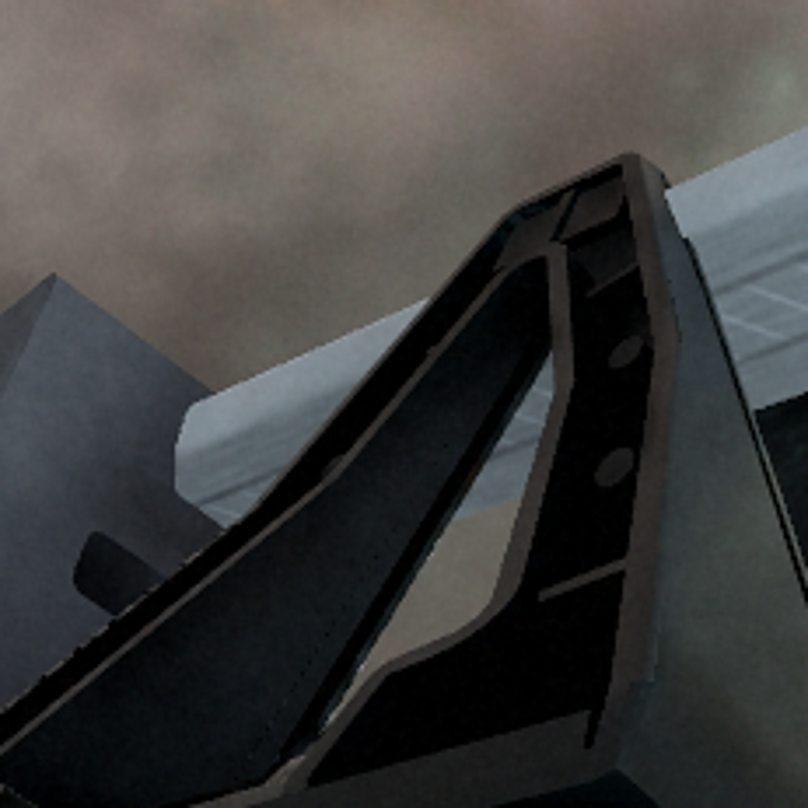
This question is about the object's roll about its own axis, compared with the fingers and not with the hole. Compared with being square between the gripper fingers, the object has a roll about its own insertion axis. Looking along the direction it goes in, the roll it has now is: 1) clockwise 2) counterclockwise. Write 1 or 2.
2
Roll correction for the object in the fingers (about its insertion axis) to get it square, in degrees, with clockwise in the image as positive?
5°
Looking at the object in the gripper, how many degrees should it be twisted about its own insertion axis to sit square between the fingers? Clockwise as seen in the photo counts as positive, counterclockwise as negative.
5°
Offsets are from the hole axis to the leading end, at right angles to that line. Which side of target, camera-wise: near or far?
Far.
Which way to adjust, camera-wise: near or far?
Near.
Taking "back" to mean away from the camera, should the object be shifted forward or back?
forward
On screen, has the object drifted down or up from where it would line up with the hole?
Up
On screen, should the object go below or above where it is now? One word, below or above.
below
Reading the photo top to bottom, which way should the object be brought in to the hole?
Toward the bottom
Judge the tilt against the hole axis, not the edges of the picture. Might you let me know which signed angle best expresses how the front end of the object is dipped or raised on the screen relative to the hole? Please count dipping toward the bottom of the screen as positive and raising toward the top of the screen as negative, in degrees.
-9°
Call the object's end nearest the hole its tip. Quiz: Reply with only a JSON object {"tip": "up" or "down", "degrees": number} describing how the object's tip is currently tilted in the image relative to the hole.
{"tip": "up", "degrees": 9}
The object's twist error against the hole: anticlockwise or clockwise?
The twist error is anticlockwise.
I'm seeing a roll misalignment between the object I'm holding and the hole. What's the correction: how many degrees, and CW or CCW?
5° CW
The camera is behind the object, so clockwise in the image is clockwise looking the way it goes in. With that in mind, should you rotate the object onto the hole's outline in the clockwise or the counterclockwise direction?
Rotate it in the clockwise direction.
